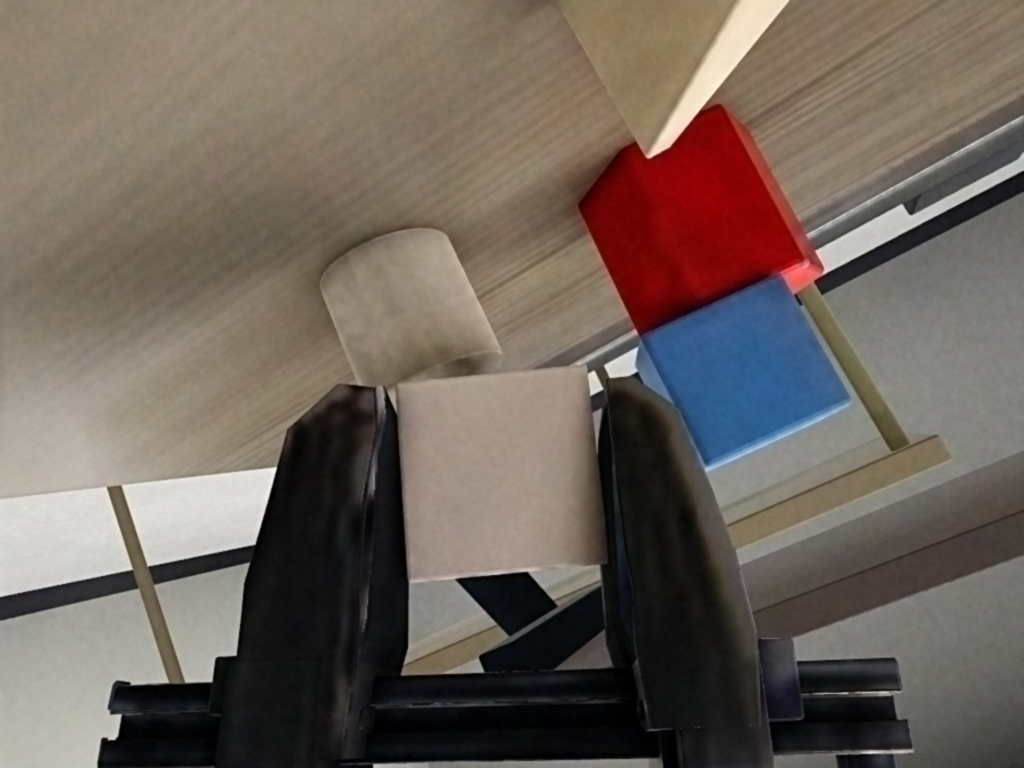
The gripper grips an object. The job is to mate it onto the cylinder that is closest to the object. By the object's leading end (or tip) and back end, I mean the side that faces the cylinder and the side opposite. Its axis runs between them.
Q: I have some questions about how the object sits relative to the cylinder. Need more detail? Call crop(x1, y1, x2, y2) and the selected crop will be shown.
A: crop(260, 130, 710, 580)
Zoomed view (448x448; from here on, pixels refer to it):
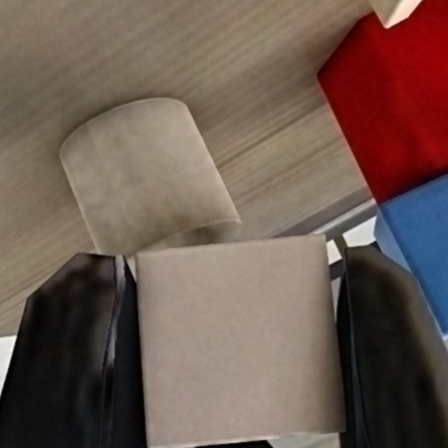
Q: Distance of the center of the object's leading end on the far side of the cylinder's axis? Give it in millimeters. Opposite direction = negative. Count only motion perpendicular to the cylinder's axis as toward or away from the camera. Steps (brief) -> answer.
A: Leading end at (238, 280), cylinder at (177, 255)
Gap along the axis ≈ 13.2 mm
Pushed straight on, it lands at (211, 218)
Its miss has a component of 20.0 px nearer to the camera
Scale that way ≈ 1.3 px/mm
Offset = 20.0 / 1.3 = 15.4 mm
Answer: -15.4
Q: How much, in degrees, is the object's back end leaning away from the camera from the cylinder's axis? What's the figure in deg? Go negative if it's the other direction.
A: 0
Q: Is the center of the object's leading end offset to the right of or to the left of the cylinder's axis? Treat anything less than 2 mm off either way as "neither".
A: Right
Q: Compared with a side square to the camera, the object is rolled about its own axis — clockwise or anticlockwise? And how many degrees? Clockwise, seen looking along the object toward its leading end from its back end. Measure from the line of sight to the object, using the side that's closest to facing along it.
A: 1° anticlockwise
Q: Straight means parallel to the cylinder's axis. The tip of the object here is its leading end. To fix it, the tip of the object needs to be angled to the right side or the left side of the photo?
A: It needs to be angled to the left side.
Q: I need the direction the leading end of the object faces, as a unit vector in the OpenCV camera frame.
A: [-0.09, -0.97, 0.22]
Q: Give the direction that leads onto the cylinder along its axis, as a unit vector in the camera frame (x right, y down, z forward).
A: [-0.40, -0.89, 0.21]
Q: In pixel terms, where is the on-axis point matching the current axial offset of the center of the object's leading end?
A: (202, 312)
